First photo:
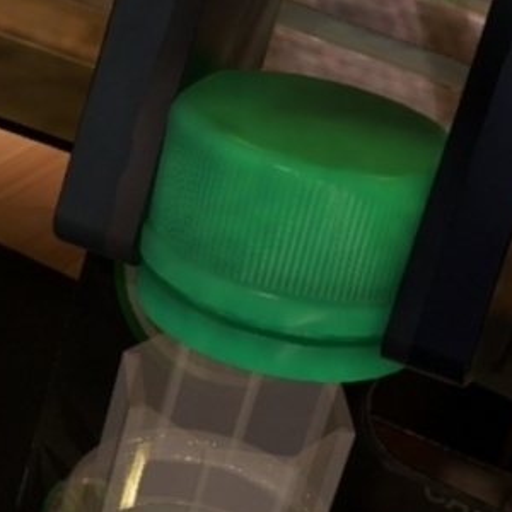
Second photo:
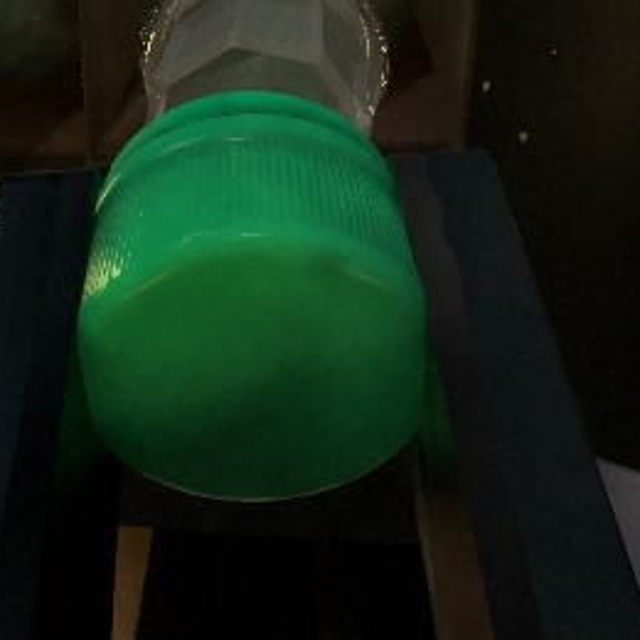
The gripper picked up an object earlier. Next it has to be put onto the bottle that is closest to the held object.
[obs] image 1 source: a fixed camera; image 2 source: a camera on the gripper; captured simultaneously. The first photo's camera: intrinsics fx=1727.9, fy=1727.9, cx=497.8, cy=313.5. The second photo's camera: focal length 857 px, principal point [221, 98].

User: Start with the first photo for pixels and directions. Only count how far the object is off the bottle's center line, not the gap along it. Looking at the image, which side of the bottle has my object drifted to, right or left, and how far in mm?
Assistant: Right, 1.4 mm
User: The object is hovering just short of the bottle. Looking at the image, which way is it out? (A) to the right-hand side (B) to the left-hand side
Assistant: A
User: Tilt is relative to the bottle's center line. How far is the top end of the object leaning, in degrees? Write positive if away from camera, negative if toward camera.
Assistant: +6°
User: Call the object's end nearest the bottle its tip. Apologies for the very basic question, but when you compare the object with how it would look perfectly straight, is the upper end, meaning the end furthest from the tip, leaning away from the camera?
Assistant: Yes
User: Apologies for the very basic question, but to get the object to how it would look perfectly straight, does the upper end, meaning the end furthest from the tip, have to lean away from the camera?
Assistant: No
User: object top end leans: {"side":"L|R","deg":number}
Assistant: {"side":"L","deg":4}
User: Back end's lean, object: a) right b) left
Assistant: b
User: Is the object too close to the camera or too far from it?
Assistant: Too far
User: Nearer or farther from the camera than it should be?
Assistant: farther
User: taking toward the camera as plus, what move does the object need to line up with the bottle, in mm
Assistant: +4.0 mm
